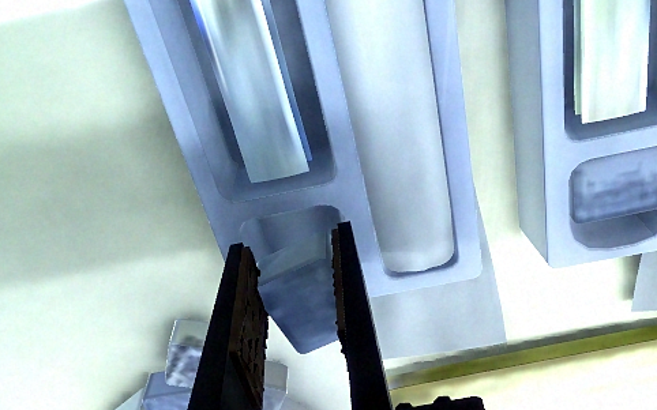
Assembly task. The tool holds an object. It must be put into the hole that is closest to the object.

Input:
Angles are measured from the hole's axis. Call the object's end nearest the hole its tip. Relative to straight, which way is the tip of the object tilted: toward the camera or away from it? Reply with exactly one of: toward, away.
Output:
away

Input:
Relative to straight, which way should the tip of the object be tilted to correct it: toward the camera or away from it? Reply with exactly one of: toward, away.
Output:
toward

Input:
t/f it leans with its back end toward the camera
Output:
true

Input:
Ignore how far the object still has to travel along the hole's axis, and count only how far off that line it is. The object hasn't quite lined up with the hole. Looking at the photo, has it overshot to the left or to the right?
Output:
It has overshot to the right.

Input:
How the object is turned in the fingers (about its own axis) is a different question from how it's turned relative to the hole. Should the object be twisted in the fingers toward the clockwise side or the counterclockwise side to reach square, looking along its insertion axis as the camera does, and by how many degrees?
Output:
the clockwise side, 16 degrees
